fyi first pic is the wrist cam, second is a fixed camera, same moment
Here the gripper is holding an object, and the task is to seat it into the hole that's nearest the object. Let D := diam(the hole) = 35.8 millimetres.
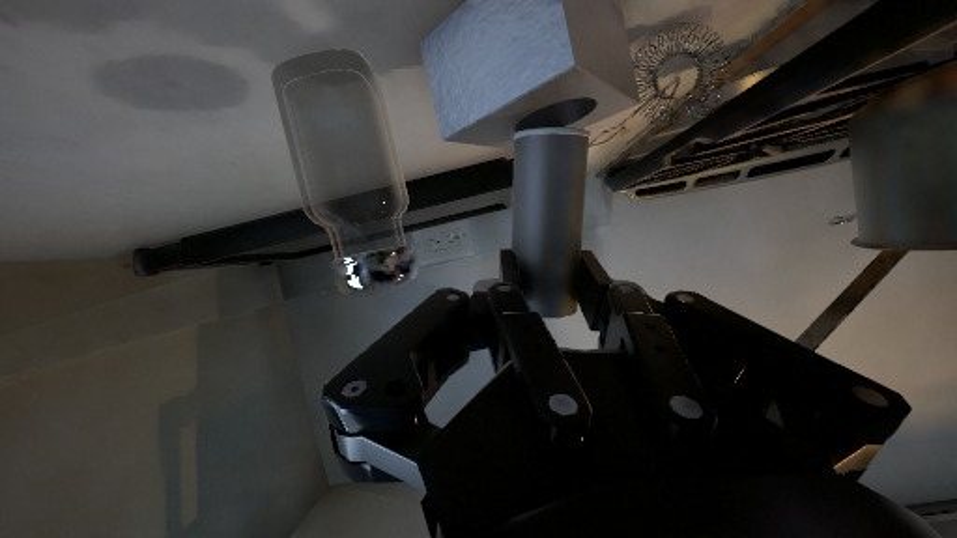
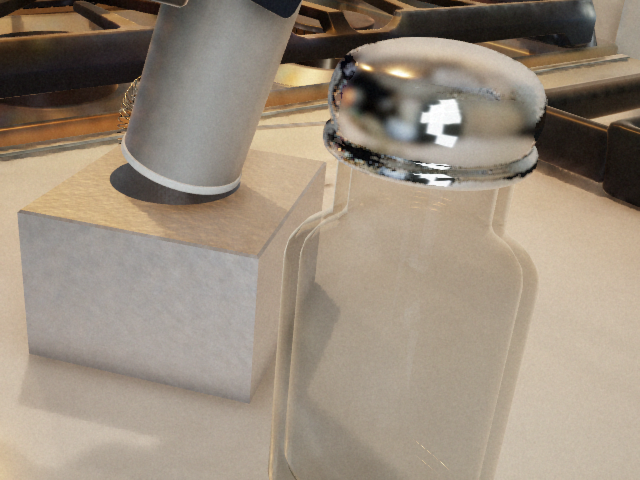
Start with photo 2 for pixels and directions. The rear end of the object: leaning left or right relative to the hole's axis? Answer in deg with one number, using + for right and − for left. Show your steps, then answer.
Leading end at (181, 161)
30 mm back along its center line: (213, 61)
If it were straight, that would be at (183, 51)
The difference has a component of 29.6 px right
At about 3.98 px/mm, that's 29.6 / 3.98 = 7.4 mm
Its rear end leans asin(7.4 / 30) = 14° that way, so its leading end points left
=> +14

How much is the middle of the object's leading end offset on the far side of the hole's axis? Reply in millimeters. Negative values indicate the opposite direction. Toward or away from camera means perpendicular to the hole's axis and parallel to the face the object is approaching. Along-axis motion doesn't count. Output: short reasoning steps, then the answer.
Photo 2: leading end at (181, 161), hole at (175, 179)
Photo 1: leading end at (551, 134), hole at (554, 118)
Let g be the gap along the axis, d the offset away from photo 2's camera, and s the offset to the right in photo 2
s ≈ 1.5 mm
In photo 2 it looks 4.9 mm out along the axis: 0.93 g + 0.37 d = 4.9
In photo 1 it looks -2.9 mm across the axis (right is positive): 0.73 d - 0.68 s = -2.9
Solving: g = 6.3 mm, d = -2.6 mm
=> -2.6

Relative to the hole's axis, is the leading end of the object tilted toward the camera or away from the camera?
Away

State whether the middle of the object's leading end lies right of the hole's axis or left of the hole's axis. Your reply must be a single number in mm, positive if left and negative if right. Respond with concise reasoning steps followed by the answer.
Leading end at (181, 161), hole at (175, 179)
Gap along the axis ≈ 6.3 mm
Pushed straight in, it lands at (181, 182)
Its miss has a component of 5.4 px right
Scale that way ≈ 3.67 px/mm
Offset = 5.4 / 3.67 = 1.5 mm
=> -1.5
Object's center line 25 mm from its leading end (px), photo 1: (548, 192)
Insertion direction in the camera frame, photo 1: [-0.22, -0.97, -0.05]
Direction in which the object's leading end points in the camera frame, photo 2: [-0.35, 0.80, 0.49]
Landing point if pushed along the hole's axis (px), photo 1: (548, 119)

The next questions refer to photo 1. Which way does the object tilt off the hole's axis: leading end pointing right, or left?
Right

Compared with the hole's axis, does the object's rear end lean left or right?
Left
